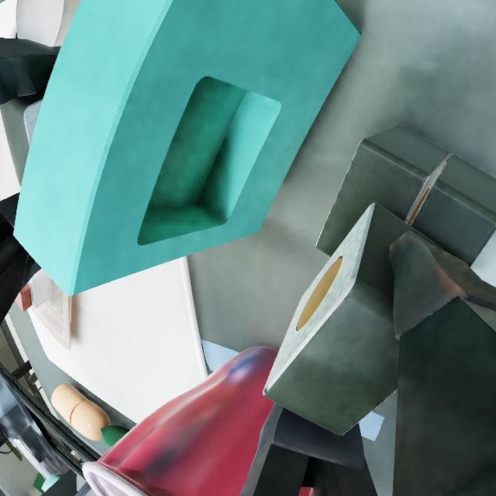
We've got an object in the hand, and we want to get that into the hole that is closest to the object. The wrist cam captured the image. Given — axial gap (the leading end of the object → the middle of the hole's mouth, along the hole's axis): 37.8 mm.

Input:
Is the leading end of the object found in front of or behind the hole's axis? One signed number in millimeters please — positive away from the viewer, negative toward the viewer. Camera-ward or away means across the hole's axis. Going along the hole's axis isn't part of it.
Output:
-0.9
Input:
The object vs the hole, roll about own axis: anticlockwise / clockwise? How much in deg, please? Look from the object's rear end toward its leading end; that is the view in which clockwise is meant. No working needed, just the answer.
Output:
12° anticlockwise
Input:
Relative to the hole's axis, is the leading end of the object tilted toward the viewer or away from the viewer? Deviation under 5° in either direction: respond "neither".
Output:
toward
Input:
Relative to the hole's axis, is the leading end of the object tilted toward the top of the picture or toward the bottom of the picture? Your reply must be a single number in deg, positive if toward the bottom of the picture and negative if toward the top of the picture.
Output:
-1
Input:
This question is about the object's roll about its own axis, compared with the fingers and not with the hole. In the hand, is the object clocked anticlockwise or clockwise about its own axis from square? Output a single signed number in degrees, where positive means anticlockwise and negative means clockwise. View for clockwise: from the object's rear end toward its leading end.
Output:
-1
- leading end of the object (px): (316, 290)
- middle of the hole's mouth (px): (215, 164)
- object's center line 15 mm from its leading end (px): (373, 326)
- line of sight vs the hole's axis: 60°
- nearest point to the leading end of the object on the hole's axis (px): (345, 245)
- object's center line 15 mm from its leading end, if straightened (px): (375, 327)
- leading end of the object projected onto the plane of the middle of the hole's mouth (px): (187, 205)
